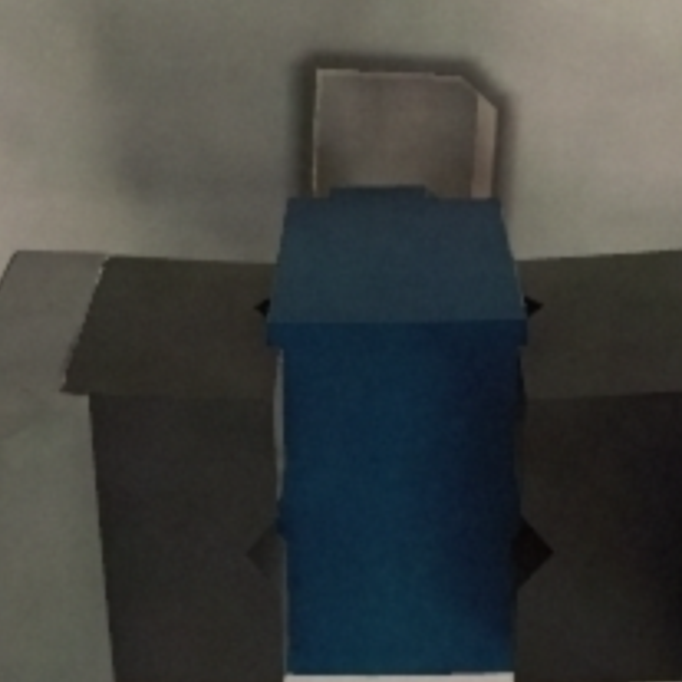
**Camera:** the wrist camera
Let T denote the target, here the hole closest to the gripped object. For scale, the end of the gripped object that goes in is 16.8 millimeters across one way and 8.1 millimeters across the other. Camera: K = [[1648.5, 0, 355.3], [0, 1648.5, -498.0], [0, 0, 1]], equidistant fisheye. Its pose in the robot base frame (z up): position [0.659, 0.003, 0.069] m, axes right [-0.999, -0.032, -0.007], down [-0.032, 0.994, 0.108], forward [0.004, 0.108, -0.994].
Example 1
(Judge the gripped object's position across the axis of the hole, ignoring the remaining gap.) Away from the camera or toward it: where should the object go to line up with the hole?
Toward it
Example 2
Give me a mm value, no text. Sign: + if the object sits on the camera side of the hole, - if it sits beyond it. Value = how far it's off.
-4
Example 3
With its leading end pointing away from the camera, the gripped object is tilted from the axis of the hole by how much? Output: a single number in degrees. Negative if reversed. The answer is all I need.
10.2
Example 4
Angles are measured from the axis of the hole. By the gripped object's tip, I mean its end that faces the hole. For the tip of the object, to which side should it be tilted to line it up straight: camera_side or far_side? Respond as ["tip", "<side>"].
["tip", "camera_side"]
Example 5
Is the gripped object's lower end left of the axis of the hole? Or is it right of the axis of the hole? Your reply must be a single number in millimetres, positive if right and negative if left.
-1
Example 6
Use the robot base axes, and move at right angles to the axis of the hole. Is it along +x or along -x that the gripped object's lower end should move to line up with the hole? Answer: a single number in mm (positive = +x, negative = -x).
0
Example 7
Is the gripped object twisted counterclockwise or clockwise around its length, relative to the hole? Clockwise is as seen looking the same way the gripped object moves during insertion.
Counterclockwise
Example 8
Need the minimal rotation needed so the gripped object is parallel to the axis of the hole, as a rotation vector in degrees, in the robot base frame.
[-10, -1, 0]
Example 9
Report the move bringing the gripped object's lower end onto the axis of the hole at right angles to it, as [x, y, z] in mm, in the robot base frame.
[-0.3, -4.4, 0.0]
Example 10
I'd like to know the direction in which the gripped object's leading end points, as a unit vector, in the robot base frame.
[-0.01, 0.18, -0.98]
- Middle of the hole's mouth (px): [401, 210]
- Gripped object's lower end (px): [395, 306]
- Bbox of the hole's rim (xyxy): [310, 72, 496, 336]
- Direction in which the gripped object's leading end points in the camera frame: [0.01, 0.07, 1.00]
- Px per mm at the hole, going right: 15.8
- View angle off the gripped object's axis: 23.9°
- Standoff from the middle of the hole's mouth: 5 mm
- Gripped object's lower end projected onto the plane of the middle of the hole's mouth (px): [394, 267]
